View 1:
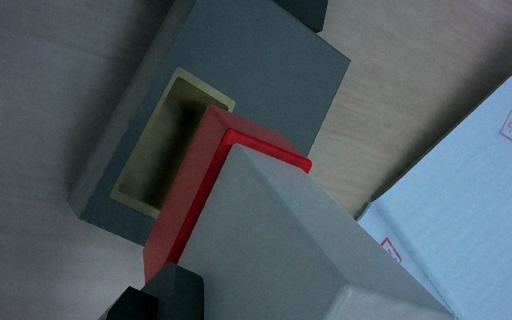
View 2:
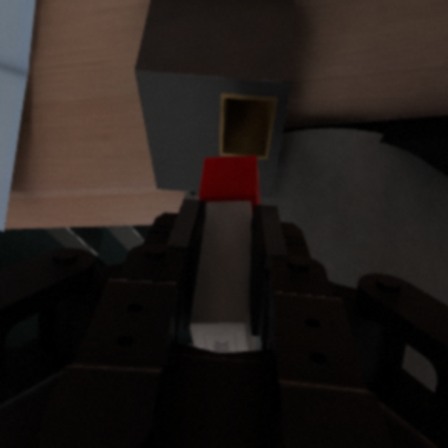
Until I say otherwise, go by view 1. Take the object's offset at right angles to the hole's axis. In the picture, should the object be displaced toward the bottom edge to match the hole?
No

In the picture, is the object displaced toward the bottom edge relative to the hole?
Yes

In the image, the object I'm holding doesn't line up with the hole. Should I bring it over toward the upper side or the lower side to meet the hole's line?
upper

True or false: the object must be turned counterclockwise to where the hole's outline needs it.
False

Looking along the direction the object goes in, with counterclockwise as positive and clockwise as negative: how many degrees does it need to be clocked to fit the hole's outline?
-8°

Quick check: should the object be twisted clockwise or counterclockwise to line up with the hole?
clockwise

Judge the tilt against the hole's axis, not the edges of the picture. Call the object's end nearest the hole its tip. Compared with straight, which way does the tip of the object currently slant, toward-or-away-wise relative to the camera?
Away from the camera

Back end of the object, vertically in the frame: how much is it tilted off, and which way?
18°, down

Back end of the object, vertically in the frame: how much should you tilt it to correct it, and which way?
18°, up

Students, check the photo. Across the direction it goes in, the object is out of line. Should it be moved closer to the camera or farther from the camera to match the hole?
Farther

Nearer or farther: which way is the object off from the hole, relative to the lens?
Nearer

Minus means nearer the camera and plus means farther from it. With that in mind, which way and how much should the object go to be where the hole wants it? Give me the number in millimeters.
+1.3 mm

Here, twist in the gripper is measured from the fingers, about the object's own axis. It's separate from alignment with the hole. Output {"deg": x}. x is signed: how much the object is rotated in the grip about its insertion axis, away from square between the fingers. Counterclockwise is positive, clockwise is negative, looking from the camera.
{"deg": 9}
